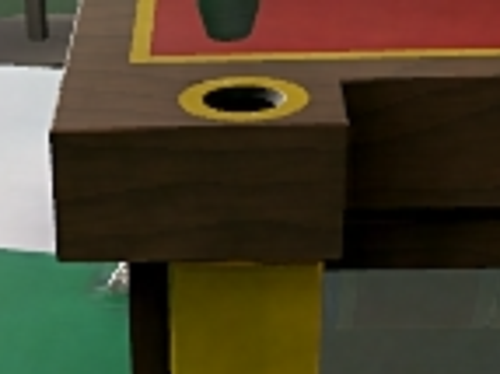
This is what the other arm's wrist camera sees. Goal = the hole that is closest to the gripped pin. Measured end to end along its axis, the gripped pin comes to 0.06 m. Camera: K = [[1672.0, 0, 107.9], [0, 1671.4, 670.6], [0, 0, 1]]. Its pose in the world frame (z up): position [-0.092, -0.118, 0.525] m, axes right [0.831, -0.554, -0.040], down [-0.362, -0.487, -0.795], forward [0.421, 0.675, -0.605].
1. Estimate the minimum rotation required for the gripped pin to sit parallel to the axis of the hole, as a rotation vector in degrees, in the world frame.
[6, -3, 0]
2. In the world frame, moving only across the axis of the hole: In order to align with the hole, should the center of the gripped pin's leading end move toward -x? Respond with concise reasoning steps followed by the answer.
Move to the right ≈ 1.4 mm, along [0.80, -0.61, 0.00]
Move away from the viewer ≈ 5.8 mm, along [0.61, 0.80, 0.00]
x: 1.4 × 0.8 + 5.8 × 0.61 = 4.7 mm
Answer: No
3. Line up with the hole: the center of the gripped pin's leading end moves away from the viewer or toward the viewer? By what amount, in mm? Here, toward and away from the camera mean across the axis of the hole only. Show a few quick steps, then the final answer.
Bottom at (229, 38), hole at (243, 98)
Gap along the axis ≈ 7.6 mm
Pushed straight in, it lands at (228, 118)
Its miss has a component of 19.9 px toward the viewer
Scale that way ≈ 3.43 px/mm
Offset = 19.9 / 3.43 = 5.8 mm
Answer: Away, 5.8 mm
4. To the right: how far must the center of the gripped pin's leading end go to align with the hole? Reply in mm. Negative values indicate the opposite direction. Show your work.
Bottom at (229, 38), hole at (243, 98)
Gap along the axis ≈ 7.6 mm
Pushed straight in, it lands at (228, 118)
Its miss has a component of 14.6 px to the left
Scale that way ≈ 10.14 px/mm
Offset = 14.6 / 10.14 = 1.4 mm
Answer: 1.4
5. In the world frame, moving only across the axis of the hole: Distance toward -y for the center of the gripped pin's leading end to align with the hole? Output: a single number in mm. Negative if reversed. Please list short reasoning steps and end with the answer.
Move to the right ≈ 1.4 mm, along [0.80, -0.61, 0.00]
Move away from the viewer ≈ 5.8 mm, along [0.61, 0.80, 0.00]
y: 1.4 × -0.61 + 5.8 × 0.8 = 3.8 mm
Answer: -3.8
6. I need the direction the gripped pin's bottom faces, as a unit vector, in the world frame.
[-0.06, -0.10, -0.99]
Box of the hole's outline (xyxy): [207, 86, 279, 110]
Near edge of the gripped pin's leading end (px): (228, 43)
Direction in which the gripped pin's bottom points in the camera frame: [0.05, 0.86, 0.51]
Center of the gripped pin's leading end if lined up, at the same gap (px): (244, 19)
